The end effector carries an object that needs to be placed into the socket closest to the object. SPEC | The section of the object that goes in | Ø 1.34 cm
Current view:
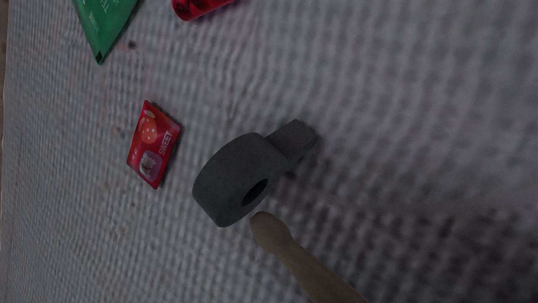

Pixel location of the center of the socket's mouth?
(254, 192)
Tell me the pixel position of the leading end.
(253, 215)
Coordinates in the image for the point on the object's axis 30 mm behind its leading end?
(307, 270)
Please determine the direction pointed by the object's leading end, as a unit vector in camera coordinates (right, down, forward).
[-0.72, -0.64, 0.28]
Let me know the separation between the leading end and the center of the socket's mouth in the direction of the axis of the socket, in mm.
4.9 mm
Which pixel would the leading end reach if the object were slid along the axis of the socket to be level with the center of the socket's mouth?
(245, 207)
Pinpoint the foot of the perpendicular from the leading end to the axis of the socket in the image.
(263, 200)
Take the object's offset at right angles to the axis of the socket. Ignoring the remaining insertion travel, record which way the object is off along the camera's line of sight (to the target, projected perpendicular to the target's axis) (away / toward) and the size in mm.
Away, 6.0 mm
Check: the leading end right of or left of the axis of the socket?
Left
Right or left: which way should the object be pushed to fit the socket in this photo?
It should be pushed to the right.
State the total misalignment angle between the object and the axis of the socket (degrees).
3.6 deg
